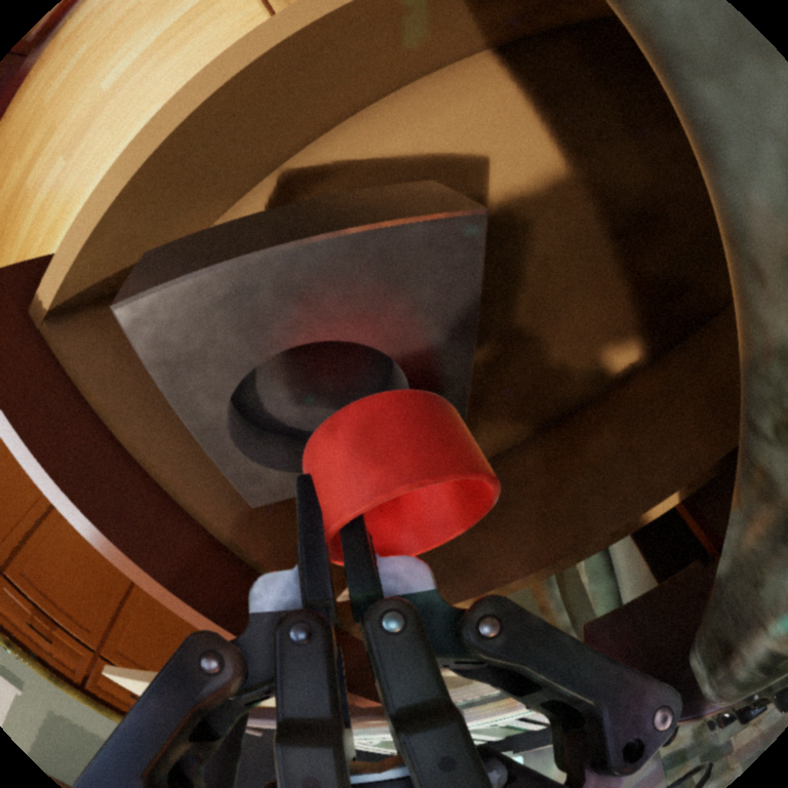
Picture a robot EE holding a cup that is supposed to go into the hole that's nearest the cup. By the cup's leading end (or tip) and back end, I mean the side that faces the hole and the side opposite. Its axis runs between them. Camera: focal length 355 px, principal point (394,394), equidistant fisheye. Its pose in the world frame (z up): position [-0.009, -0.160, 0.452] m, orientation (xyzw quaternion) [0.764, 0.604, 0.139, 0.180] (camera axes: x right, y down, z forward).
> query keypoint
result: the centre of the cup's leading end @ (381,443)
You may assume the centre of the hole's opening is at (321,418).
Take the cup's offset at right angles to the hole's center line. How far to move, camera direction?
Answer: 11.8 mm toward the camera.
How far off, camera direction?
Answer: 11.8 mm too far from the camera.
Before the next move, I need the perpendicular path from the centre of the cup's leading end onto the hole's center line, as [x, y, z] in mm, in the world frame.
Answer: [-11.2, -13.5, 8.5]
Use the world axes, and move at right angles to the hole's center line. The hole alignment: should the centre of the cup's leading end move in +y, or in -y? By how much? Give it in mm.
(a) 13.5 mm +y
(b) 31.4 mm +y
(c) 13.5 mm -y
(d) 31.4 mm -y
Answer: c
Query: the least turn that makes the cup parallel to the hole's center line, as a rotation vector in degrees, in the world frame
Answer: [0, 0, 0]
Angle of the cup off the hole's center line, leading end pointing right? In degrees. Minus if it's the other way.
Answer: 0
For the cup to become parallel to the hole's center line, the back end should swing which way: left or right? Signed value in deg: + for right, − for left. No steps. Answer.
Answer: 0
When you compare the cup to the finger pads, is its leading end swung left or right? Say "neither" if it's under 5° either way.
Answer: left
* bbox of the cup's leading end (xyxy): [303, 385, 452, 486]
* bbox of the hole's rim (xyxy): [226, 341, 409, 472]
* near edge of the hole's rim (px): (293,347)
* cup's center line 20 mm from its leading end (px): (401,496)
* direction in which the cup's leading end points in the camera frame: [-0.32, -0.69, 0.65]
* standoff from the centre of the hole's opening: 7.5 mm
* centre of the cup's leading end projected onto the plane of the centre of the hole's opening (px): (374,426)
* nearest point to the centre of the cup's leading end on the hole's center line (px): (325,437)
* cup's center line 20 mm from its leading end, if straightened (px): (402,496)
